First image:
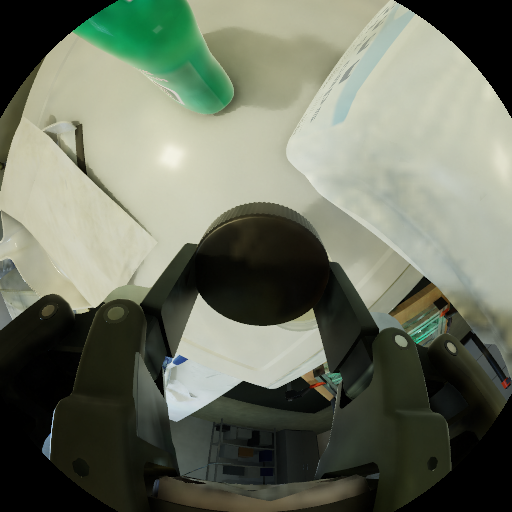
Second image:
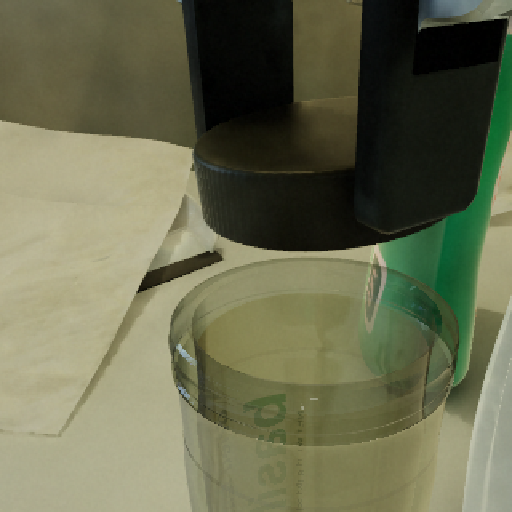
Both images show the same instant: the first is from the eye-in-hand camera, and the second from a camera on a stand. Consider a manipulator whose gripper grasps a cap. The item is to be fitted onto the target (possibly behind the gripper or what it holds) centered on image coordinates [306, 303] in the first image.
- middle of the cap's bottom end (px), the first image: [261, 262]
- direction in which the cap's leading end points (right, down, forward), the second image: [0.11, 0.77, 0.62]

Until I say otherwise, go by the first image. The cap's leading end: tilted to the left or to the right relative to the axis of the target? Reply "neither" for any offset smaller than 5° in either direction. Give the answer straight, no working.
neither

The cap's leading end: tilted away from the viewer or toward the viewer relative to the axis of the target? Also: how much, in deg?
toward, 5°

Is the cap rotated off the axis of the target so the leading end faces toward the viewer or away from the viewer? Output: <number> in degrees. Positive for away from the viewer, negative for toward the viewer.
-5
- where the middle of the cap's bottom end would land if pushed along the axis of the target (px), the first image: [261, 255]
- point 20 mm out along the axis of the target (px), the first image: [314, 331]
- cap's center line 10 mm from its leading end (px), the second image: [326, 144]
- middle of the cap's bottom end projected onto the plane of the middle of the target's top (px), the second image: [328, 230]
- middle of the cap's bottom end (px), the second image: [329, 197]
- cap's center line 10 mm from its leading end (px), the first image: [260, 277]

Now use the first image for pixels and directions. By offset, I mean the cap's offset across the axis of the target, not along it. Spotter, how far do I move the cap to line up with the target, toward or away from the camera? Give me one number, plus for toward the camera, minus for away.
-32 mm
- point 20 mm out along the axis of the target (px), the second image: [315, 181]

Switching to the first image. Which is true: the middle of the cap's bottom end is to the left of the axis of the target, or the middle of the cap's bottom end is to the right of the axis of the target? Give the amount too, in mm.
left, 17 mm

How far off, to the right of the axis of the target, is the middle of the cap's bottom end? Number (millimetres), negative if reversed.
-17
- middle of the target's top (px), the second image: [312, 311]
